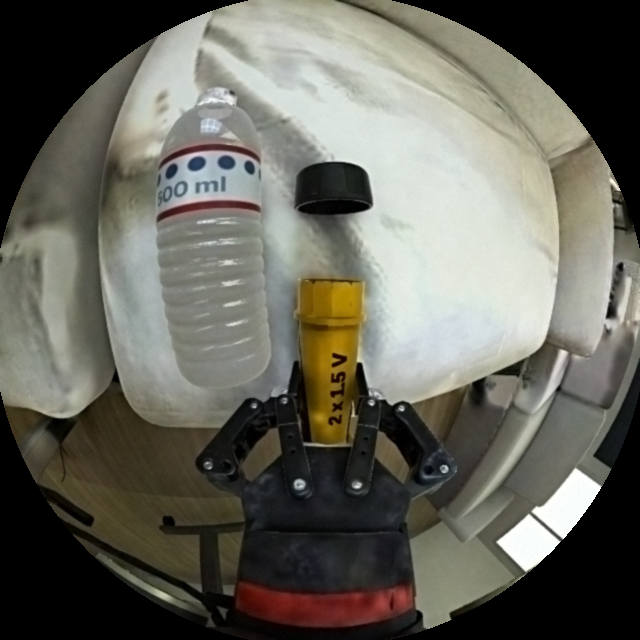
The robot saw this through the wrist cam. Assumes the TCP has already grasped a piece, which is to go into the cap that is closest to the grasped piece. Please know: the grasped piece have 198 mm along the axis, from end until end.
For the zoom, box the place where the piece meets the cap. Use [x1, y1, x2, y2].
[100, 100, 490, 490]
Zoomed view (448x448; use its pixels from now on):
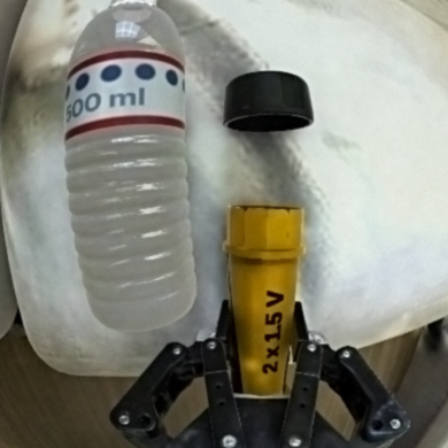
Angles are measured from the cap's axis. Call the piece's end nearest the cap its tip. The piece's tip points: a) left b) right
b
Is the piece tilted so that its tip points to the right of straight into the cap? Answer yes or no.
yes
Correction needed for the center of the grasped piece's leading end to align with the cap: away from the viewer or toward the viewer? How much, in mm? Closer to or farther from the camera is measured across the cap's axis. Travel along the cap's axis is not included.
Hard to tell from this view: somewhere between 9.0 mm toward and 4.0 mm away. A closer look or another angle would help.
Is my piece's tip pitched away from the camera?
Yes.
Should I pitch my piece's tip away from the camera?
No.
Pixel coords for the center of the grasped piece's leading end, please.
(265, 207)
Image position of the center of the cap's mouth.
(268, 124)
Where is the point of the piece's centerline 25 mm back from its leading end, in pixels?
(264, 248)
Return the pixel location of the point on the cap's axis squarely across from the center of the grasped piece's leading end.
(271, 207)
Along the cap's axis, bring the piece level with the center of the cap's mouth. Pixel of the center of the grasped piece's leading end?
(262, 125)
